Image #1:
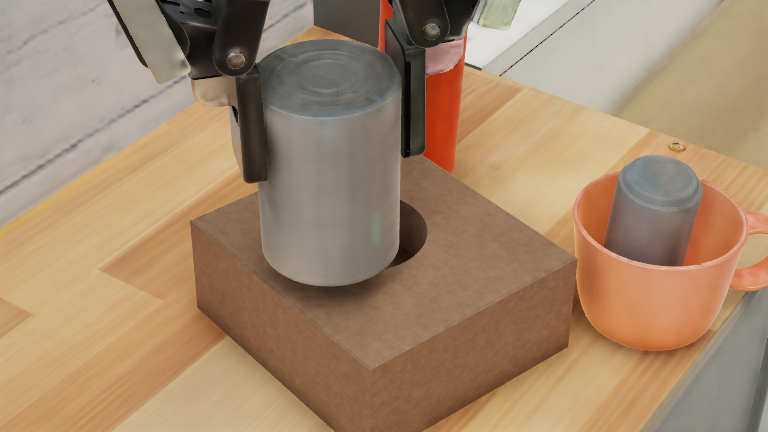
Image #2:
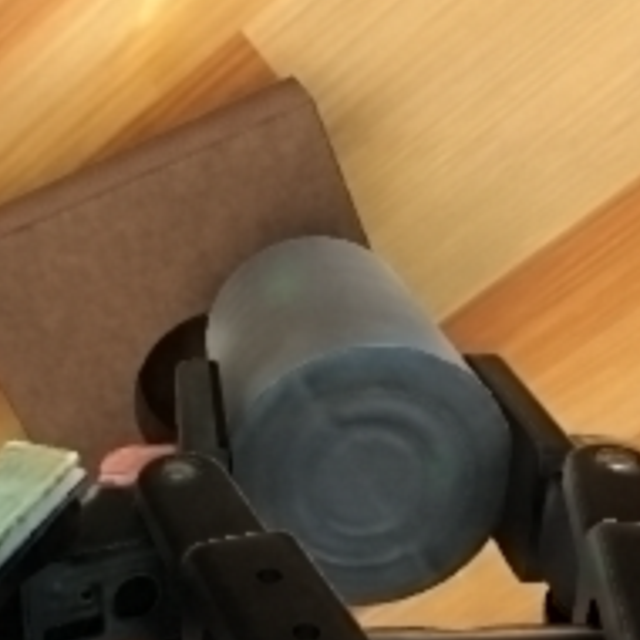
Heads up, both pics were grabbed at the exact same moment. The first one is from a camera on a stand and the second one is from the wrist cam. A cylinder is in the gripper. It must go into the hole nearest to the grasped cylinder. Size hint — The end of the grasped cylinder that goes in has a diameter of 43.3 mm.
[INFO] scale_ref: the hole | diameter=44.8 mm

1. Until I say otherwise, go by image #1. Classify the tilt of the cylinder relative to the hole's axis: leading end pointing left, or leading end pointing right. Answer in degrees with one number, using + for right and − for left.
0
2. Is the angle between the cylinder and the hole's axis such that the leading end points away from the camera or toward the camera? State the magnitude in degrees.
1 degree away
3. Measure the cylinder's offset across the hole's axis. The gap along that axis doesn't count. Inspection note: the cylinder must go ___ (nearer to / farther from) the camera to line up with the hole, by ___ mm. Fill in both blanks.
Farther from, 23.4 mm
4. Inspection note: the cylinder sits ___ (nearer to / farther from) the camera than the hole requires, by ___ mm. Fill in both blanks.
Nearer to, 23.4 mm
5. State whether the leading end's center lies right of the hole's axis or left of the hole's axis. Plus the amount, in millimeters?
9.6 mm left
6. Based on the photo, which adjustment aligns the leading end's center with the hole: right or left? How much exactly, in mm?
9.6 mm right
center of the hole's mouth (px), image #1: [360, 230]
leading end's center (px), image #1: [330, 243]
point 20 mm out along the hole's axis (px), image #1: [360, 180]
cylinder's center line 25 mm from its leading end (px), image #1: [328, 178]
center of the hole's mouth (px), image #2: [233, 401]
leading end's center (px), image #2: [310, 337]
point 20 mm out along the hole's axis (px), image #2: [238, 443]
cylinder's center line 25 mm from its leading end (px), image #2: [329, 385]
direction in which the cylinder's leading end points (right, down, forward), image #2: [-0.04, -0.35, 0.94]
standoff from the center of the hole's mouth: 12.3 mm
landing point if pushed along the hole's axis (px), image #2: [303, 317]
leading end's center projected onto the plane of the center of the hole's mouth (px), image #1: [331, 274]
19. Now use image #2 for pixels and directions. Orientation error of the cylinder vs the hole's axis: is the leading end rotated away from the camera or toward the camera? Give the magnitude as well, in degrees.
1 degree away
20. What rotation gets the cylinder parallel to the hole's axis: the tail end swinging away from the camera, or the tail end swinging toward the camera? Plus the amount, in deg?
1 degree away
